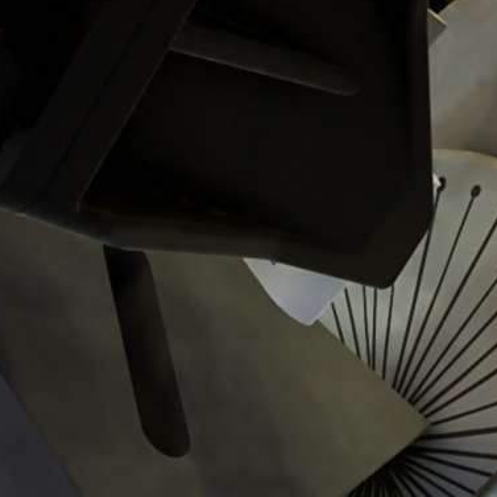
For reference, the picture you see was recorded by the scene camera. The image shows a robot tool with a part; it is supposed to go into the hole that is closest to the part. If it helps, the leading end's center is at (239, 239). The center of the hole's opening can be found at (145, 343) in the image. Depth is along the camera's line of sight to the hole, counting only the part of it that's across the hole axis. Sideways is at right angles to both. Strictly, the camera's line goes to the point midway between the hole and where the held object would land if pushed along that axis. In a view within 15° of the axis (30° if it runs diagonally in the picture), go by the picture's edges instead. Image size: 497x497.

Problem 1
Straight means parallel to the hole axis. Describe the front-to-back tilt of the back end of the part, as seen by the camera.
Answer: Leaning away from the camera
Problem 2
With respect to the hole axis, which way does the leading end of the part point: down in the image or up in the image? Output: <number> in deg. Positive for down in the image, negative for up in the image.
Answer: 9.9
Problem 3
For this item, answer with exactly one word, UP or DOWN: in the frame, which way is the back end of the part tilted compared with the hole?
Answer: UP
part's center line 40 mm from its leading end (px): (433, 24)
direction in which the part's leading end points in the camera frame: [-0.63, 0.71, 0.31]
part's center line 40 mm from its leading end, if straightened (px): (445, 78)
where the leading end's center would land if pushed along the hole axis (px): (133, 323)
